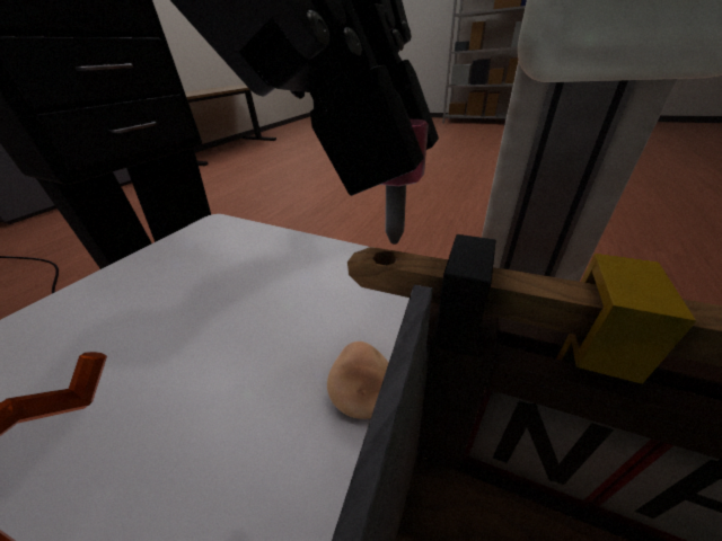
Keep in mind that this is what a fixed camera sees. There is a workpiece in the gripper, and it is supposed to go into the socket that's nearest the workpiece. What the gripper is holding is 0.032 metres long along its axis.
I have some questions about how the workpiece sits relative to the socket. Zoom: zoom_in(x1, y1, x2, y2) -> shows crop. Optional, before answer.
zoom_in(310, 150, 450, 290)
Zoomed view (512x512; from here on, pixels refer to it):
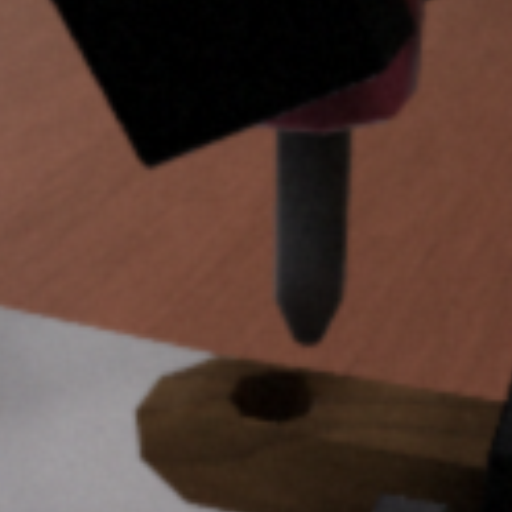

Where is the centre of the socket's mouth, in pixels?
[275, 395]

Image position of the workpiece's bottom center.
[308, 341]

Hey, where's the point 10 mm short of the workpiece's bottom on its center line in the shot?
[311, 224]

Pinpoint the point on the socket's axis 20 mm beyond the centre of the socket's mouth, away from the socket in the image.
[272, 140]

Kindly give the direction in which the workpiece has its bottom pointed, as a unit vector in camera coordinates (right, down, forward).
[0.04, 0.82, 0.57]

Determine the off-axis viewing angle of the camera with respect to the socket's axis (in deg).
56

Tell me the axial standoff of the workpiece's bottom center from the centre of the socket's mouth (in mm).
1.2

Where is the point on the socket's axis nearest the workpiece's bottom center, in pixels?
[275, 382]

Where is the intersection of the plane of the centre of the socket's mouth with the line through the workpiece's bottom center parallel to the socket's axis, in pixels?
[307, 354]

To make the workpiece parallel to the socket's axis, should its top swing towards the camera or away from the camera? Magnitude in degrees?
1° towards

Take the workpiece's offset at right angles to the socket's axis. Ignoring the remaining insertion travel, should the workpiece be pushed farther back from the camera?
No.

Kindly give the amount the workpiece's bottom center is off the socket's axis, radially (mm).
6.4
